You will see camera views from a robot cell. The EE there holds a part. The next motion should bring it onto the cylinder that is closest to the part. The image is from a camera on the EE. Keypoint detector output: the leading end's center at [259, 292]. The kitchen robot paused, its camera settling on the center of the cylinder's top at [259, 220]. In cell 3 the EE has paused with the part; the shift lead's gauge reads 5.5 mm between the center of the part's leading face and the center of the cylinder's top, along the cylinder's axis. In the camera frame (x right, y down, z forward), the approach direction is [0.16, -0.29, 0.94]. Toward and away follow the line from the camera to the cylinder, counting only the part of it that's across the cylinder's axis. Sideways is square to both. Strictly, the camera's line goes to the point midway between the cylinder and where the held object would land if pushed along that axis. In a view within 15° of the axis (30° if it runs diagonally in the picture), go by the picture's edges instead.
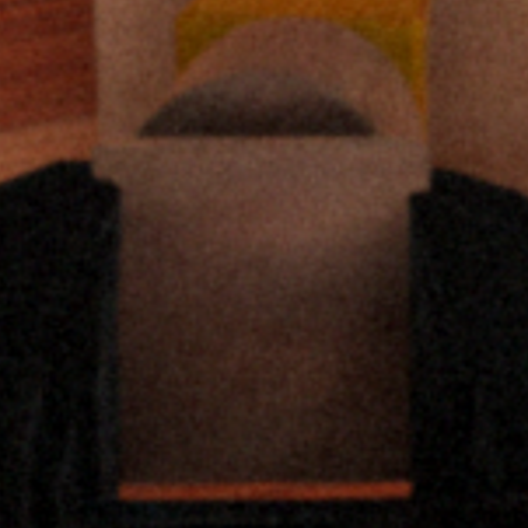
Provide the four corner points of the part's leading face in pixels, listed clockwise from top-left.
[103, 138], [414, 135], [414, 445], [107, 447]
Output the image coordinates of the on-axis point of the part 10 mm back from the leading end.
[262, 308]
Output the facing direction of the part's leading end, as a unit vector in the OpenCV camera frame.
[0.01, -0.09, 1.00]
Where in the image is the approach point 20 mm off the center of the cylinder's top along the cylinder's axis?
[228, 290]
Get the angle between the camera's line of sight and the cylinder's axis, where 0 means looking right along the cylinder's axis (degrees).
19
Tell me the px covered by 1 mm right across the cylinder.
10.3
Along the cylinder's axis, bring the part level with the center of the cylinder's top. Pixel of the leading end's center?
[267, 273]
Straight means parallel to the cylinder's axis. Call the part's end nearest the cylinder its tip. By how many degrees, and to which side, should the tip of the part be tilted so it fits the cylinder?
4° to the right
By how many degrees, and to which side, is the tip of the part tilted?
4° to the left
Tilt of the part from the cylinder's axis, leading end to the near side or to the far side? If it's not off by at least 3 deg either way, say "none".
Far side
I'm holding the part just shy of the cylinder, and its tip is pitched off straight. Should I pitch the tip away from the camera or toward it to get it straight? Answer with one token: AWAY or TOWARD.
TOWARD
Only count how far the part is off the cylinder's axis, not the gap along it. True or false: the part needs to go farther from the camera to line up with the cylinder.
False
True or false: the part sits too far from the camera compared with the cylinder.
True
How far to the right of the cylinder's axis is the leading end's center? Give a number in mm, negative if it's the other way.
2.8
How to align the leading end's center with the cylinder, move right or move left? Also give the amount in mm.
2.8 mm left
